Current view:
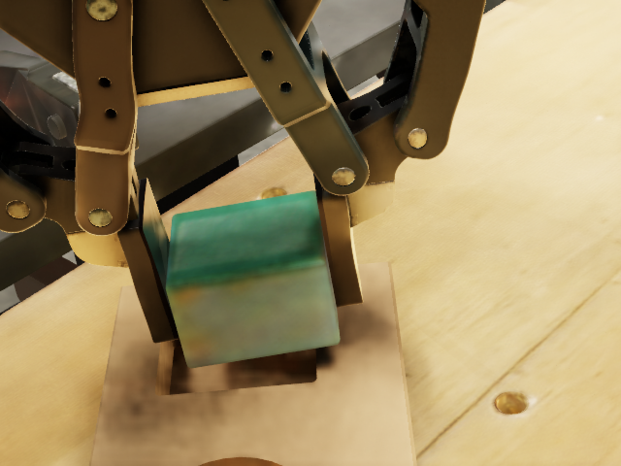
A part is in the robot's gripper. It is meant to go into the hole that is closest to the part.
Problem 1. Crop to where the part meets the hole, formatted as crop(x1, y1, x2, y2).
crop(70, 90, 430, 450)
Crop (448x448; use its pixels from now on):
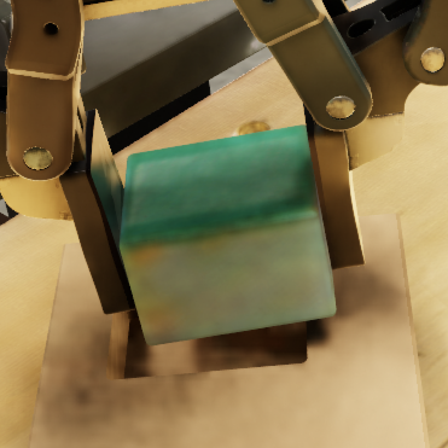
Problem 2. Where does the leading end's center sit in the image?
(240, 282)
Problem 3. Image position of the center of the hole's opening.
(208, 311)
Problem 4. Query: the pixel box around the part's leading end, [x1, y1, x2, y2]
[145, 221, 337, 350]
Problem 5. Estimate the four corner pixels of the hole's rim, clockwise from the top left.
(118, 264), (303, 247), (307, 362), (104, 381)
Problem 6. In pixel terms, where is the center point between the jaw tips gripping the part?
(236, 264)
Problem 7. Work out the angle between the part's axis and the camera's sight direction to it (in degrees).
56°
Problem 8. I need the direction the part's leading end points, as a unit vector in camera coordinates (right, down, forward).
[0.17, 0.85, 0.50]
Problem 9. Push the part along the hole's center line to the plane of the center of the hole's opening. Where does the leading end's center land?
(243, 299)
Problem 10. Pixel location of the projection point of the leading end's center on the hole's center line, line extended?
(205, 294)
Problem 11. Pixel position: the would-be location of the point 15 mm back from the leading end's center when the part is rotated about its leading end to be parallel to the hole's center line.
(231, 226)
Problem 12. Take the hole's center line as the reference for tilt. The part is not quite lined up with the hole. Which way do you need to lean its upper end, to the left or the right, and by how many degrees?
To the right, 3°
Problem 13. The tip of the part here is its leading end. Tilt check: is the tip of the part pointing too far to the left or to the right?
right
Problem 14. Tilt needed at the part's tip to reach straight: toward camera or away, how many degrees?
Away, 4°
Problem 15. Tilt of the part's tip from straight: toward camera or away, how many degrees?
Toward, 4°
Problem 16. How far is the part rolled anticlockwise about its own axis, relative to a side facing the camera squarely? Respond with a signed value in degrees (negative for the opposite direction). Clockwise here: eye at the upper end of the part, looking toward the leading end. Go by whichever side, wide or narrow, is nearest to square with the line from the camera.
-7
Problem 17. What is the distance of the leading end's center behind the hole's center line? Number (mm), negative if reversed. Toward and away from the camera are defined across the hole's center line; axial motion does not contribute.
2.0
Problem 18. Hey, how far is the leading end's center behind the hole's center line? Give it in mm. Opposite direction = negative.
2.0
